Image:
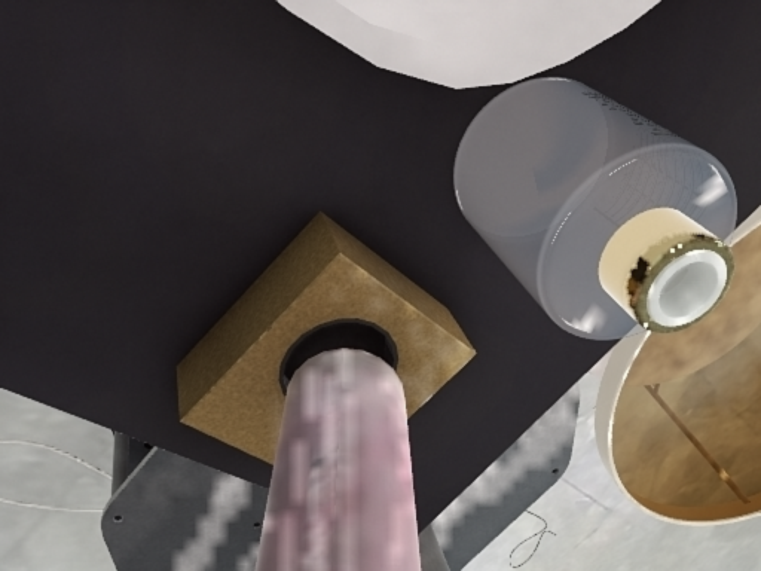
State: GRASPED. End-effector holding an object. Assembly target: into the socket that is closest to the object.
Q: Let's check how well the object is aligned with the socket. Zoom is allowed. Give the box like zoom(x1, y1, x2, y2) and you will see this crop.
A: zoom(170, 211, 530, 571)
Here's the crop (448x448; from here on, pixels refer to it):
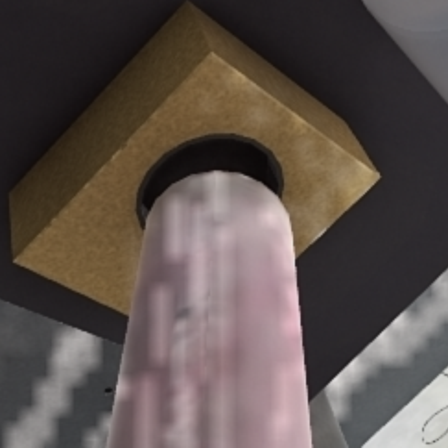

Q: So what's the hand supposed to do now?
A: Tilt the object's back end 12° right and 12° farther from the camera, pivoting on its leading end. Shift the object 2 mm right and 1 mm farther from the camera. Then slide it straight in.
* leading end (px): [218, 235]
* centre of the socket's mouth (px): [211, 196]
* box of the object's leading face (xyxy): [145, 171, 290, 295]
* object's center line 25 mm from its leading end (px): [216, 291]
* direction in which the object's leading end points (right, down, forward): [-0.02, -0.40, 0.92]
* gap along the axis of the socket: 17 mm
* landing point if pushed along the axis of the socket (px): [204, 196]
